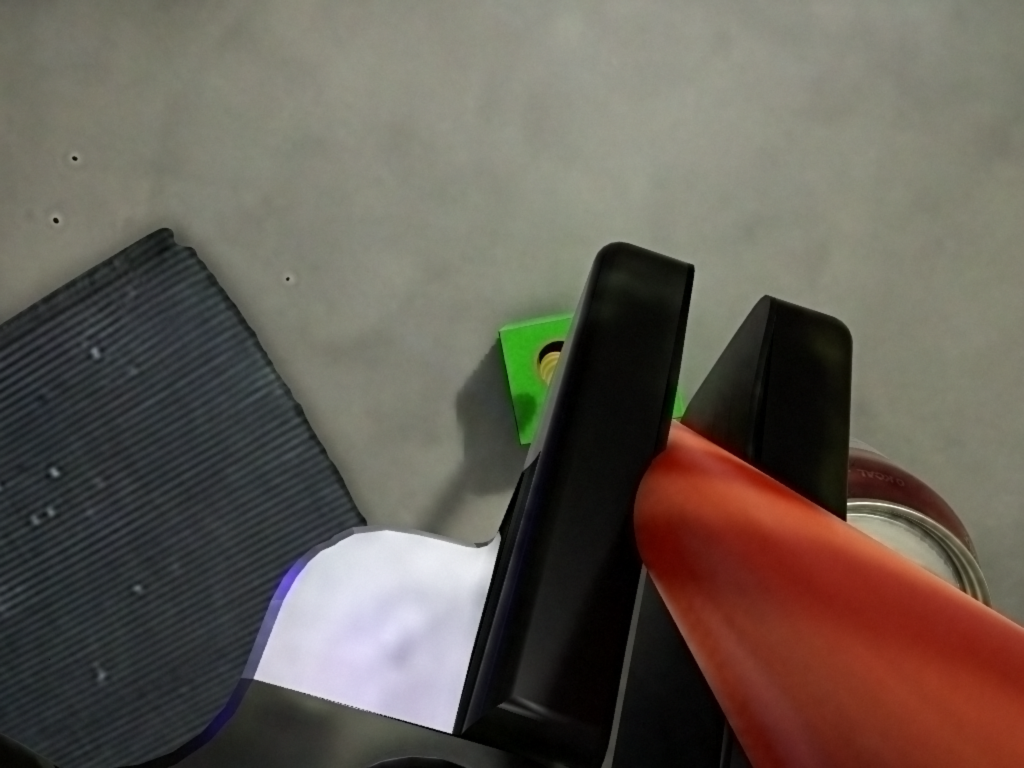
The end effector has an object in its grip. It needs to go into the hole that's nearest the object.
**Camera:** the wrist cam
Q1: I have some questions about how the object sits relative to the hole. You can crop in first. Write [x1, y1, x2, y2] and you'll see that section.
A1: [510, 310, 610, 410]
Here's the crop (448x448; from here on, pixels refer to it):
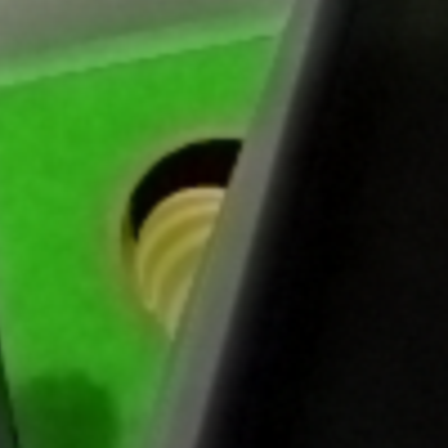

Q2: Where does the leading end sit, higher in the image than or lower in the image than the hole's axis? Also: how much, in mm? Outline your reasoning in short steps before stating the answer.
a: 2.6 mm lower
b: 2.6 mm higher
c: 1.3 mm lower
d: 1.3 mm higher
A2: Leading end at (205, 256), hole at (222, 240)
Gap along the axis ≈ 21.5 mm
Pushed straight in, it lands at (210, 221)
Its miss has a component of 19.5 px up in the image
Scale that way ≈ 14.83 px/mm
Offset = 19.5 / 14.83 = 1.3 mm
Answer: d

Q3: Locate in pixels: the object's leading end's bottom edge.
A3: (204, 326)

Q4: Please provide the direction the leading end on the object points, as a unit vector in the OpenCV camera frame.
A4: [0.00, -0.07, 1.00]

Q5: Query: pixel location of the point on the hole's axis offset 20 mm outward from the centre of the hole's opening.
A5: (218, 274)

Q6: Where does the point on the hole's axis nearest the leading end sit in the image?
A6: (218, 277)
